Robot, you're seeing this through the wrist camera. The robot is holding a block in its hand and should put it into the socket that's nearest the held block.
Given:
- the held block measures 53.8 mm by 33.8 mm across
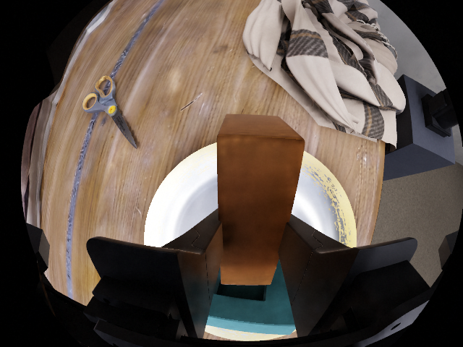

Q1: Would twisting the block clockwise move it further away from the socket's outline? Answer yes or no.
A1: No
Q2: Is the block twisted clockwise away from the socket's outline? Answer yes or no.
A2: No
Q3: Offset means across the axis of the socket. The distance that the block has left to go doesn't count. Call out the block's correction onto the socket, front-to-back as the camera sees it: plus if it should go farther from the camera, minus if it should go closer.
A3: -1.7 mm
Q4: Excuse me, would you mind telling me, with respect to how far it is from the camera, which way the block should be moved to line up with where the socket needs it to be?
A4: Nearer the camera
